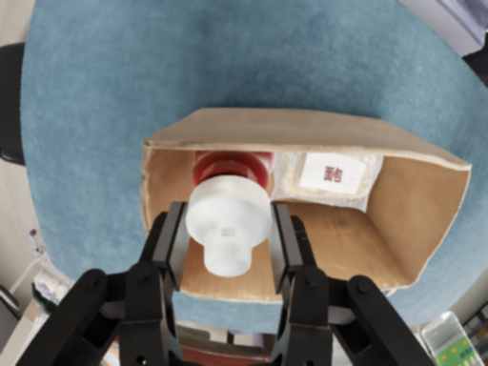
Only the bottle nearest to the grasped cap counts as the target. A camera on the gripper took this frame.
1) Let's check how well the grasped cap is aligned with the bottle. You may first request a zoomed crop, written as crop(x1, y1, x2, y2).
crop(150, 150, 300, 300)
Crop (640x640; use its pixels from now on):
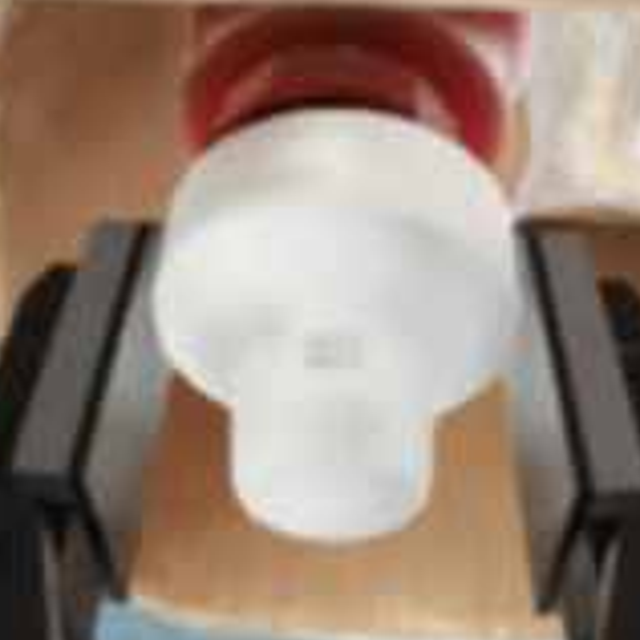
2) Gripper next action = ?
Tilt the grasped cap's back end 4.3° left and 13.5° closer to the camera, pivoting on its leading end. Move the grasped cap 2.1 mm left. Then push it straight on.
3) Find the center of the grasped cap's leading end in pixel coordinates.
(339, 240)
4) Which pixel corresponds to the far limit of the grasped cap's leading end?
(320, 342)
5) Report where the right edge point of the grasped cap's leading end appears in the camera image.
(506, 255)
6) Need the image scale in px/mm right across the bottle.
7.9
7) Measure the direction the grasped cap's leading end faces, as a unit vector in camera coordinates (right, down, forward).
[-0.02, -0.65, 0.76]
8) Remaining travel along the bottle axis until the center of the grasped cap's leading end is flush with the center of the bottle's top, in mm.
6.3 mm
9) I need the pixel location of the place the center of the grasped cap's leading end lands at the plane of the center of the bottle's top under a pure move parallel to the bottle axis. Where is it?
(343, 213)
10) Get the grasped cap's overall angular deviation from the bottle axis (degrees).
14.1°
